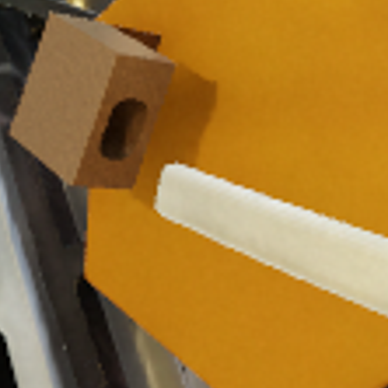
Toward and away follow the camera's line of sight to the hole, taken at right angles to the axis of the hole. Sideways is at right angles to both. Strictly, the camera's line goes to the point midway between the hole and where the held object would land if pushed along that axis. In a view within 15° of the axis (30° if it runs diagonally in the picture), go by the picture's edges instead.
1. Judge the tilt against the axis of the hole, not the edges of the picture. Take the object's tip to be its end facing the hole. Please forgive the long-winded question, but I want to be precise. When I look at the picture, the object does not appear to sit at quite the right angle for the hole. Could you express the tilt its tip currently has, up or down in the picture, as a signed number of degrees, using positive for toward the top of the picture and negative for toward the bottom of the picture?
-8°
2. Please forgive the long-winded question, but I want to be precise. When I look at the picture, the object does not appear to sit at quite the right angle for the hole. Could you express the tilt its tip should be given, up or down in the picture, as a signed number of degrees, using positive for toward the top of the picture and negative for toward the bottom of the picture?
+8°
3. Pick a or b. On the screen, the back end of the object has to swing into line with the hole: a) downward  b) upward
a
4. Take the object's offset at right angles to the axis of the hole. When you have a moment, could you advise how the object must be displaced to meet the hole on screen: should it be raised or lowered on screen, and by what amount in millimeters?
Raised, 6 mm
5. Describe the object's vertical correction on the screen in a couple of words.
Move it up
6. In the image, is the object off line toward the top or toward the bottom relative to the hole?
Toward the bottom
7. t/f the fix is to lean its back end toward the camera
false
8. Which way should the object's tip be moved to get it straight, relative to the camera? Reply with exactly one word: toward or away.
toward
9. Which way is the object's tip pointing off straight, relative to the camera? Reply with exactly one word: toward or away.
away
